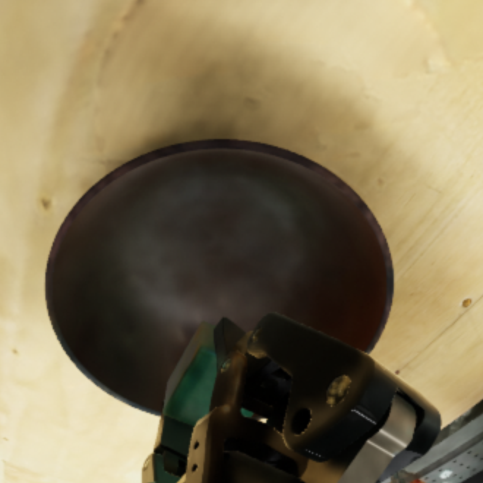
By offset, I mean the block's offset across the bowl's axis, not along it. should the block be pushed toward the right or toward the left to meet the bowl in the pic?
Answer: toward the right
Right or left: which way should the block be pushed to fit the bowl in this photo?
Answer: It should be pushed to the right.
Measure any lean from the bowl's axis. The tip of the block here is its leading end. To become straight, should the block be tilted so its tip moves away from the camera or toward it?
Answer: It should be tilted so its tip moves toward the camera.
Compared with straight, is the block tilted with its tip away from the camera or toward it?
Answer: It's tilted with its tip away from the camera.
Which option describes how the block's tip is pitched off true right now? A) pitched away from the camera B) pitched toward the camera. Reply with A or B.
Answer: A
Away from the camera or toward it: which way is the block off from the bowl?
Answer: away
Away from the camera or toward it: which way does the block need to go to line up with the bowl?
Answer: toward
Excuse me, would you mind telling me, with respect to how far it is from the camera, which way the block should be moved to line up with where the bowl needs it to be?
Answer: Nearer the camera
